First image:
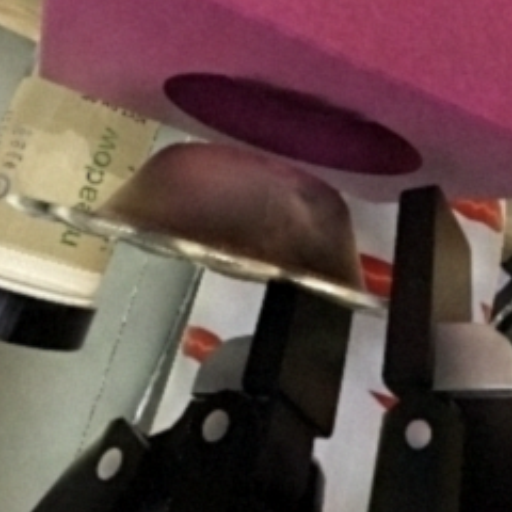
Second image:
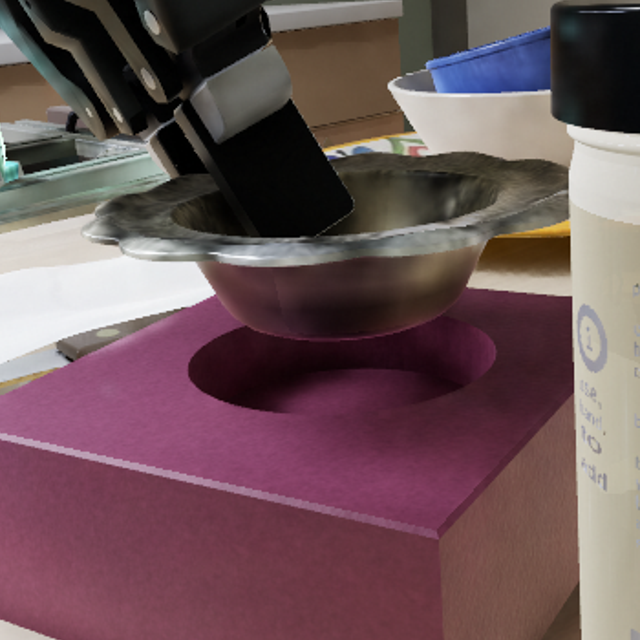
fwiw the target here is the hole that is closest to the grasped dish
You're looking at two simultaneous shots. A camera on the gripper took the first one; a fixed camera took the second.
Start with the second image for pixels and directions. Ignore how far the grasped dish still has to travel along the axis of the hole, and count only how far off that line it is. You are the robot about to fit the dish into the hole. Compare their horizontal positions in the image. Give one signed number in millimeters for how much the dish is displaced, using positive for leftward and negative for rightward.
-1.5 mm

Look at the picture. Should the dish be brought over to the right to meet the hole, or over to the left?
left

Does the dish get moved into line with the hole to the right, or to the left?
left

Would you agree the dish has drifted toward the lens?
Yes

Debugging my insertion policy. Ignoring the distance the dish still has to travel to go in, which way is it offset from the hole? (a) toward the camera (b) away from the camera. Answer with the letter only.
a

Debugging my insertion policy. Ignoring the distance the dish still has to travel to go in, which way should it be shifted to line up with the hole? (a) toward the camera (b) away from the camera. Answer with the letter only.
b
